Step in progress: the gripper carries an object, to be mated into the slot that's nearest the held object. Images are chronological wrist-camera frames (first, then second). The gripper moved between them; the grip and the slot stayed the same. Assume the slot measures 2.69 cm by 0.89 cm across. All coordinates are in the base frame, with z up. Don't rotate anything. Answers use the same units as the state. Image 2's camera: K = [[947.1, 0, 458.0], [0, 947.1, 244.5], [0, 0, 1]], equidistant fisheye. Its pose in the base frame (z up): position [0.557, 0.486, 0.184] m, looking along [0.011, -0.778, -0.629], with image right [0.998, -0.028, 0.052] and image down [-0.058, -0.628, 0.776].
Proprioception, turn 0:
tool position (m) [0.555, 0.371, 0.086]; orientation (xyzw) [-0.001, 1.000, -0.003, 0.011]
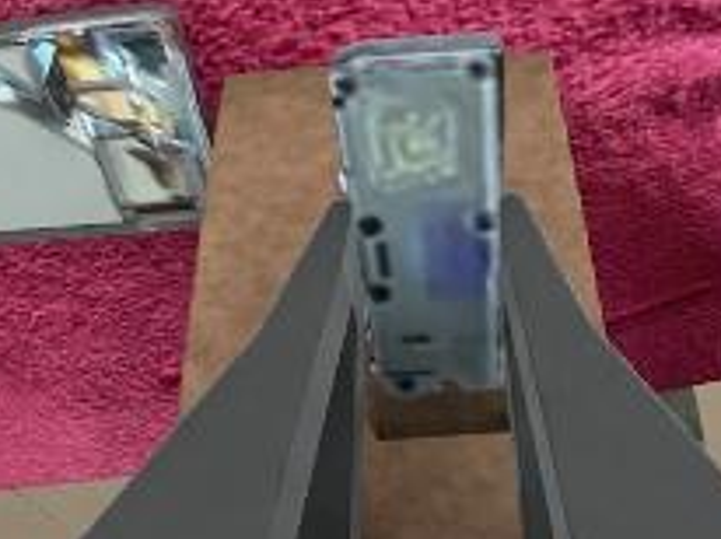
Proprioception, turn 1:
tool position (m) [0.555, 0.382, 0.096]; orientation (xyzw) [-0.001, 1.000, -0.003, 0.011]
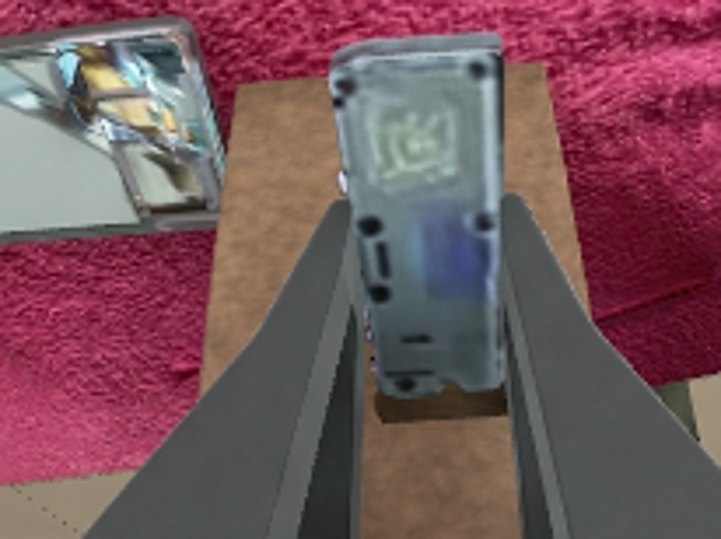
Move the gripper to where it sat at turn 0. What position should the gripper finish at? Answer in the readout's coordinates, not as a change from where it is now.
[0.555, 0.371, 0.086]
